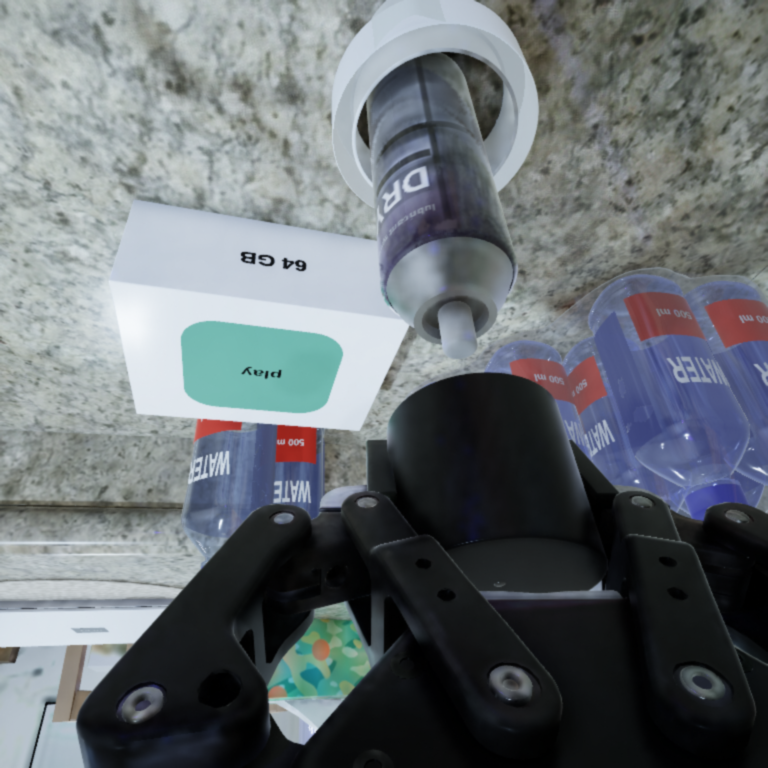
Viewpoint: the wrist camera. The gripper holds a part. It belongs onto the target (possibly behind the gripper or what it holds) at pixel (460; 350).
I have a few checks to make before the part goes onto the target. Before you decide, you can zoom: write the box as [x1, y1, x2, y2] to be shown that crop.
[290, 300, 640, 650]
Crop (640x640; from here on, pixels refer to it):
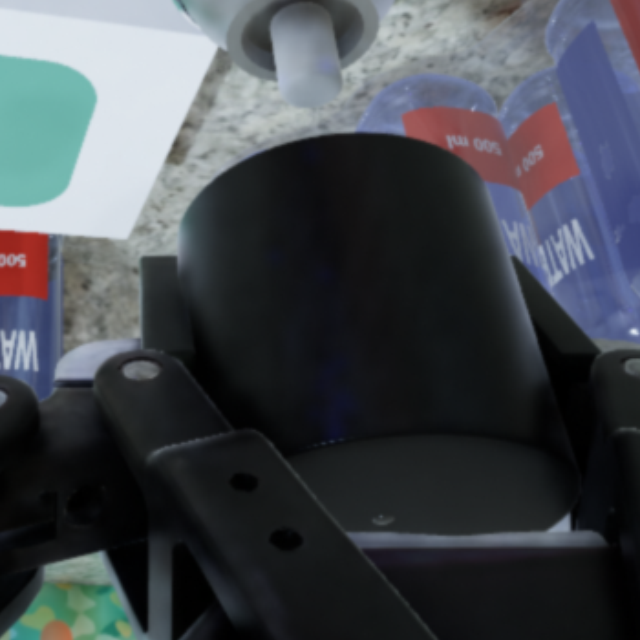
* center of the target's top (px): [312, 92]
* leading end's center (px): [332, 236]
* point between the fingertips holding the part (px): [320, 297]
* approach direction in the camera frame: [-0.06, -0.83, 0.55]
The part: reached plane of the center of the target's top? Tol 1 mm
no
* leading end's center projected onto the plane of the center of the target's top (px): [305, 77]
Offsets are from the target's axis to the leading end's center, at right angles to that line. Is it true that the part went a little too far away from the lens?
No
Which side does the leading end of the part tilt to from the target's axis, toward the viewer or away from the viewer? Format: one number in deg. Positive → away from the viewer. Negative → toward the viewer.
8
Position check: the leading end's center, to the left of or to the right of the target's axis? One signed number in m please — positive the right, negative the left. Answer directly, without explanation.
-0.0009
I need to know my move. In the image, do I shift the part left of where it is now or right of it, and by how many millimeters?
Right of it, 0.9 mm
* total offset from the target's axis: 0.0050 m
